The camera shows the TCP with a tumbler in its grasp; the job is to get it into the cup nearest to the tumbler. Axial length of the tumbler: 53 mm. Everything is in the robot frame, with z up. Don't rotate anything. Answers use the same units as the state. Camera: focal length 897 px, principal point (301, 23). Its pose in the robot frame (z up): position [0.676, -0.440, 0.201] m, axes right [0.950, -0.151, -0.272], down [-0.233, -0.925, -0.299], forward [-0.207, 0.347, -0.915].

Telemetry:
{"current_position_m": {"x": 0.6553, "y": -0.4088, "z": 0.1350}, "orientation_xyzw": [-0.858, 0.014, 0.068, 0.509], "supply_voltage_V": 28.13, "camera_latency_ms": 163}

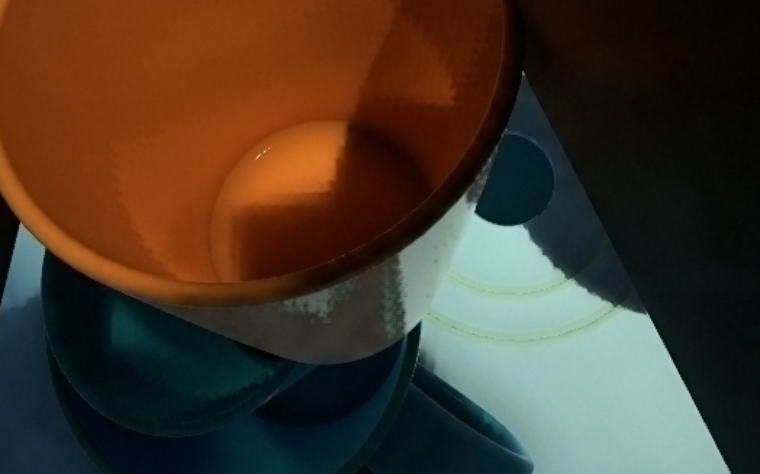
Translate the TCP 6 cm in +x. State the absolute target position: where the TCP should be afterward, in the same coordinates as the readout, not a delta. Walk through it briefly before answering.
Now at {"x": 0.6553, "y": -0.4088, "z": 0.1350}
Move by {"x": 0.0600, "y": 0.0000, "z": 0.0000}
x: 0.6553 + 0.0600 = 0.7153
y: -0.4088 + 0.0000 = -0.4088
z: 0.1350 + 0.0000 = 0.1350
Answer: {"x": 0.7153, "y": -0.4088, "z": 0.1350}

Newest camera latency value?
163 ms

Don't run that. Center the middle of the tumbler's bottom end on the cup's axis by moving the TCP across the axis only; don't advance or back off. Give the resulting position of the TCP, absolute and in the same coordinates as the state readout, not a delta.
{"x": 0.6322, "y": -0.4088, "z": 0.1350}
